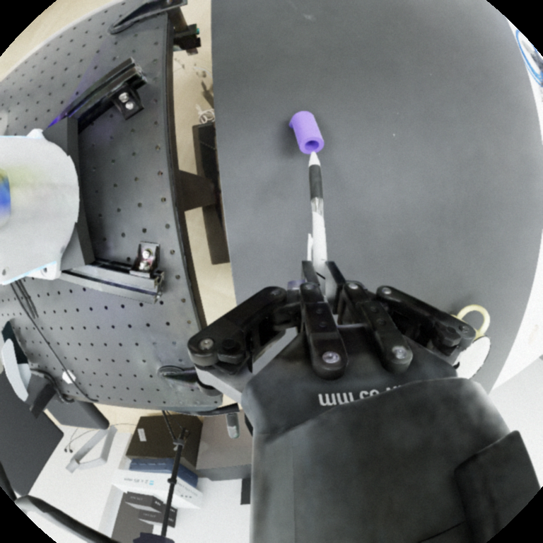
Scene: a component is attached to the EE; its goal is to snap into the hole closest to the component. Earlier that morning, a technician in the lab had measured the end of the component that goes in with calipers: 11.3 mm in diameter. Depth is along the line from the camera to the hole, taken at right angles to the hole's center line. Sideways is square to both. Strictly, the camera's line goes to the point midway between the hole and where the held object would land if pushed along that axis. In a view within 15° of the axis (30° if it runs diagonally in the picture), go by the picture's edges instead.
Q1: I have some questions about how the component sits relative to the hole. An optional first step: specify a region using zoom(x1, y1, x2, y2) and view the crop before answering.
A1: zoom(260, 100, 360, 200)
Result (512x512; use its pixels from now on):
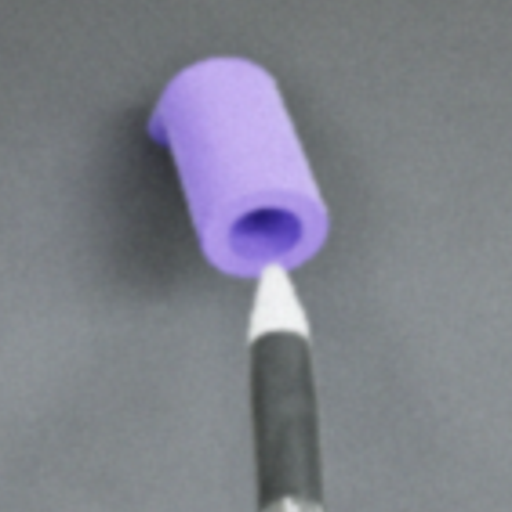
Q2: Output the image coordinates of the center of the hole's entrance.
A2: [265, 234]
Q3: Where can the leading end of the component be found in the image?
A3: [273, 271]
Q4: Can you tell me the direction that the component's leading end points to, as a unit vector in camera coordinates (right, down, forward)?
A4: [0.03, -0.97, 0.25]
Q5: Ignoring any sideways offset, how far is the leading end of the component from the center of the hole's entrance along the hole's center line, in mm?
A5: 7.3 mm
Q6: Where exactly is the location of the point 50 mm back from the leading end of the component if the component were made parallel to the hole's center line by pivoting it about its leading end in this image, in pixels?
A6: [341, 494]
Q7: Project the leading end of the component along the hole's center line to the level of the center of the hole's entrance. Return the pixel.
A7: [264, 244]
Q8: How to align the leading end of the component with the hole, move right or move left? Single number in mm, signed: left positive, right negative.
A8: -0.7
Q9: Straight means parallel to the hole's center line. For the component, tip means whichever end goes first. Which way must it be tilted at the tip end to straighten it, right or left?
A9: left
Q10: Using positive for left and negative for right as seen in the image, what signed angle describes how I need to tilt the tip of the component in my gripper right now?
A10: 9°
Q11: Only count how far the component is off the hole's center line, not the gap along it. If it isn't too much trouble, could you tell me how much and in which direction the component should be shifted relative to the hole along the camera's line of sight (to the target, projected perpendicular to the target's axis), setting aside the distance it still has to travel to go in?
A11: 2.5 mm toward the camera
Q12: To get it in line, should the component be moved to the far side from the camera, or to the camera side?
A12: To the camera side, 2.5 mm.
